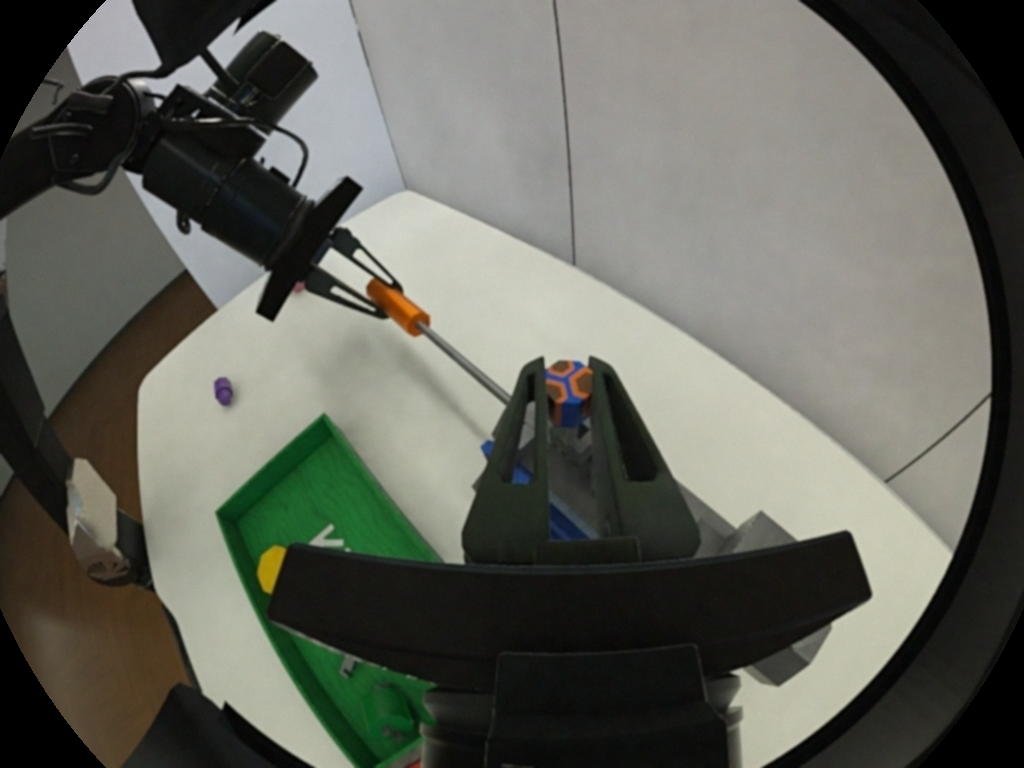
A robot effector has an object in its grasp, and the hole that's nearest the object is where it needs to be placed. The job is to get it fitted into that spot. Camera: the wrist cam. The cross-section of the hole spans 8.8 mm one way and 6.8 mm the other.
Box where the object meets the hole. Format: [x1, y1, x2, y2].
[510, 400, 630, 520]
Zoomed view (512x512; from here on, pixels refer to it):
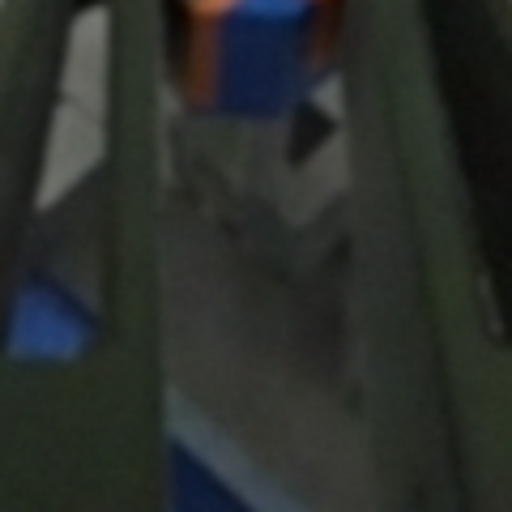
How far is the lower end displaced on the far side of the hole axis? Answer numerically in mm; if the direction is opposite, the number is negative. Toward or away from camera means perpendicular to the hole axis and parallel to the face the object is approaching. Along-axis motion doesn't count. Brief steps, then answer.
Lower end at (231, 174), hole at (287, 120)
Gap along the axis ≈ 2.7 mm
Pushed straight in, it lands at (232, 187)
Its miss has a component of 66.8 px toward the camera
Scale that way ≈ 9.27 px/mm
Offset = 66.8 / 9.27 = 7.2 mm
Answer: -7.2
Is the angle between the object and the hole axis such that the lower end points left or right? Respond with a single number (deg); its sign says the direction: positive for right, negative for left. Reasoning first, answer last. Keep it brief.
Lower end at (231, 174)
20 mm back along its center line: (239, 69)
If it were straight, that would be at (228, 65)
The difference has a component of 10.7 px right
At about 12.09 px/mm, that's 10.7 / 12.09 = 0.9 mm
Its upper end leans asin(0.9 / 20) = 3° that way, so its lower end points left
Answer: -3
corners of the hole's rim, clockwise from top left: (230, 116), (278, 71), (344, 125), (296, 171)
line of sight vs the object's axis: 26 deg
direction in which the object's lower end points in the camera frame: [0.09, 0.56, 0.82]
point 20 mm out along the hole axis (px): (290, 9)
